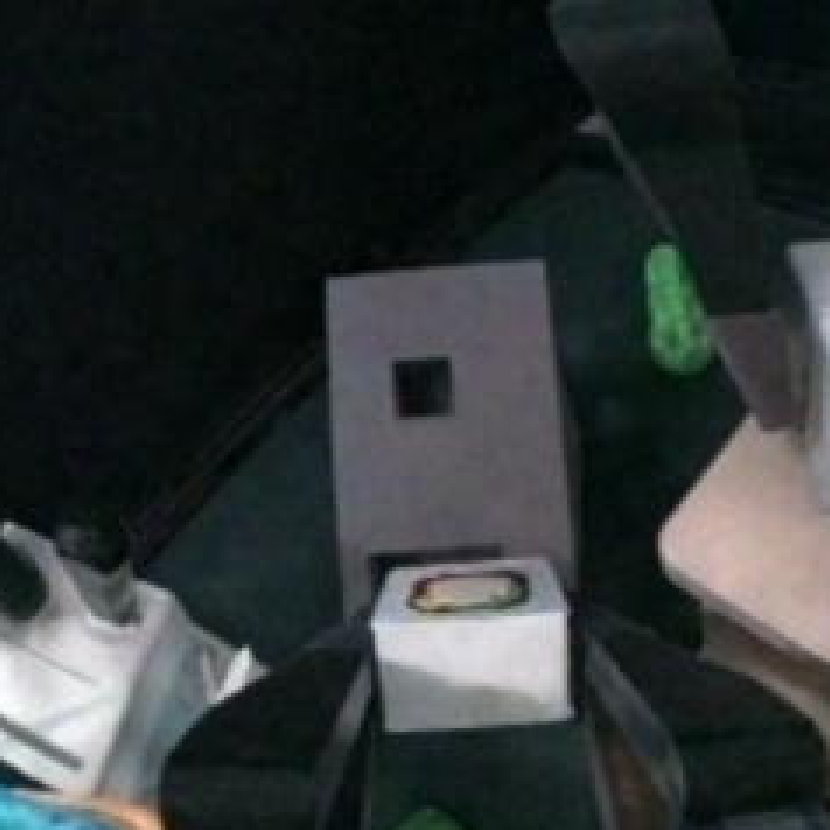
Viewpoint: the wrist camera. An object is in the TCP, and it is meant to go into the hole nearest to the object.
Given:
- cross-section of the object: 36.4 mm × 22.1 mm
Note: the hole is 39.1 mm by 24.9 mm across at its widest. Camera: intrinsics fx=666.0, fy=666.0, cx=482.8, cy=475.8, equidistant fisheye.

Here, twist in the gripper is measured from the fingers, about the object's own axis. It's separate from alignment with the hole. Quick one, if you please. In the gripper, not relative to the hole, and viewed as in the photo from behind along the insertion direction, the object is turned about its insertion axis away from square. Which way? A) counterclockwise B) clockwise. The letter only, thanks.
A
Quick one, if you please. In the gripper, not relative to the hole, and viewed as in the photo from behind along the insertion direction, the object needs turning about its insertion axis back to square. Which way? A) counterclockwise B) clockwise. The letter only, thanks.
B
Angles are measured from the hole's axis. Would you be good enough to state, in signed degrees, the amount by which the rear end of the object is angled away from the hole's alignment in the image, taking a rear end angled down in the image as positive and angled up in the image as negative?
+13°
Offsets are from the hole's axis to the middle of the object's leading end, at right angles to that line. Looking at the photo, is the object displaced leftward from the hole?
No
